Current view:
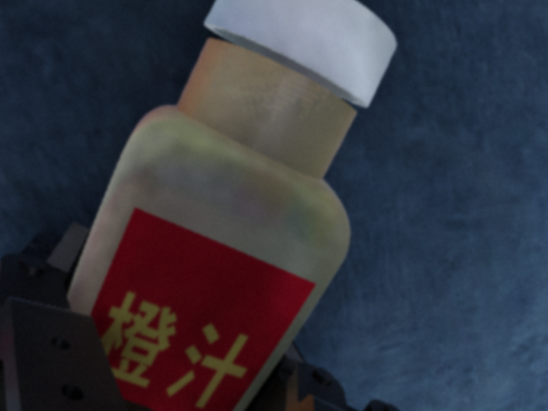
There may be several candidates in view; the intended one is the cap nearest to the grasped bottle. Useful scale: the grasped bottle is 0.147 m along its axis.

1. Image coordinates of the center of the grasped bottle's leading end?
[282, 74]

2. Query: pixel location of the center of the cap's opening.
[286, 64]

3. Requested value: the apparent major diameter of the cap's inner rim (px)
164 px

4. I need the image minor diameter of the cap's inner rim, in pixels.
12 px

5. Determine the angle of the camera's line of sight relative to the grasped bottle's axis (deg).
85°

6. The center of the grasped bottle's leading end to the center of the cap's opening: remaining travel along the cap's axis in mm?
2.7 mm

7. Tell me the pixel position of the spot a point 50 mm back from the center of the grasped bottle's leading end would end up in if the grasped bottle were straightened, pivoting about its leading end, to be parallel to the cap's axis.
[185, 265]

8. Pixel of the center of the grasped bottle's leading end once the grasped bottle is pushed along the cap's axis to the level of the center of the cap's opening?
[288, 64]

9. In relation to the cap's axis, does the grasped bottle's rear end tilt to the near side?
yes

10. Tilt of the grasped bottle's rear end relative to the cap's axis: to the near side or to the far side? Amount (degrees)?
near side, 3°

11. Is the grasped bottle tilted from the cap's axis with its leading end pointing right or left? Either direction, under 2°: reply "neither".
neither

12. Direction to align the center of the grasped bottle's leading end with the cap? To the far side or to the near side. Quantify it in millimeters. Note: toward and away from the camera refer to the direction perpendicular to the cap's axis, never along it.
Can't tell exactly from this view: probably between 6.0 mm to the near side and 13.0 mm to the far side. I'd look again from closer, or from another side.
